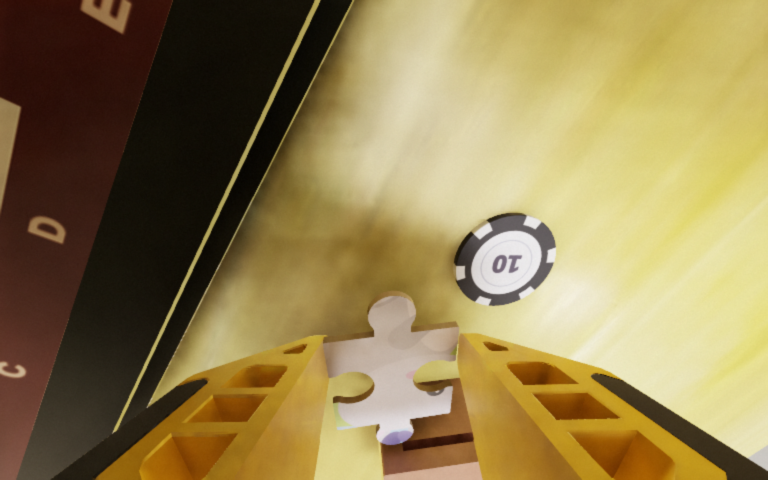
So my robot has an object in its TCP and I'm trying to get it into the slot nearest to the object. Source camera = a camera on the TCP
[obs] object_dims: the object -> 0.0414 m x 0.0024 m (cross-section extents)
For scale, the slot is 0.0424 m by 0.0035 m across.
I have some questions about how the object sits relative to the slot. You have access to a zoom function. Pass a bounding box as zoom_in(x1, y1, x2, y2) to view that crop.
zoom_in(200, 130, 550, 480)
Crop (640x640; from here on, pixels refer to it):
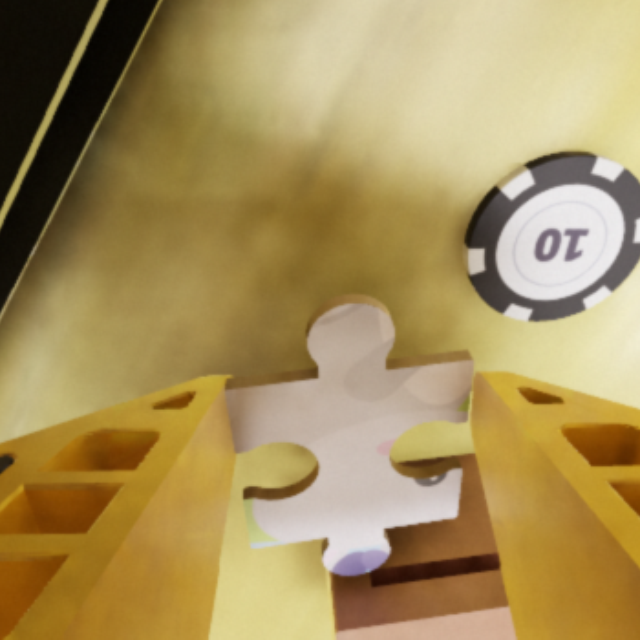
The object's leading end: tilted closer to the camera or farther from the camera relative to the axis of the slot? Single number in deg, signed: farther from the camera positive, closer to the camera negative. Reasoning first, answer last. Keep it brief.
Leading end at (356, 568)
50 mm back along its center line: (352, 396)
If it were straight, that would be at (351, 391)
The difference has a component of 4.7 px closer to the camera
At about 4.43 px/mm, that's 4.7 / 4.43 = 1.1 mm
Its tail end leans asin(1.1 / 50) = 1° that way, so its leading end points farther from the camera
So: 1
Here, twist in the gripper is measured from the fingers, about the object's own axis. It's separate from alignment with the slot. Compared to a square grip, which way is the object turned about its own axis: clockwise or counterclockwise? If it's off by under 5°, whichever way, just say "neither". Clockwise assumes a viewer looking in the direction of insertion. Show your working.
Across its leading end, its midline runs from (336, 572) to (376, 565)
Square in the fingers, that would run from (335, 569) to (376, 568)
So it's rolled about 7° counterclockwise
So: counterclockwise
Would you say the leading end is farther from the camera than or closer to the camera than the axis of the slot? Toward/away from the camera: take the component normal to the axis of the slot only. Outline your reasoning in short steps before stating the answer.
Leading end at (356, 568), slot at (467, 565)
Gap along the axis ≈ 2.8 mm
Pushed straight in, it lands at (356, 577)
Its miss has a component of 29.6 px closer to the camera
Scale that way ≈ 4.81 px/mm
Offset = 29.6 / 4.81 = 6.2 mm
So: closer
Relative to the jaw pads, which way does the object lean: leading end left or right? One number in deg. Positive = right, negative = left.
1
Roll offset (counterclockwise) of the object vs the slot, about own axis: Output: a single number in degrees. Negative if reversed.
1
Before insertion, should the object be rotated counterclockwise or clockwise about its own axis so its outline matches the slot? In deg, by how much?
1° clockwise
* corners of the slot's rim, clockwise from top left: (369, 570), (556, 544), (564, 560), (371, 587)
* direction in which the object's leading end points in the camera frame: [0.03, 0.89, 0.45]
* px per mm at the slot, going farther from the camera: 4.7
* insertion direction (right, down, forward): [0.03, 0.90, 0.43]
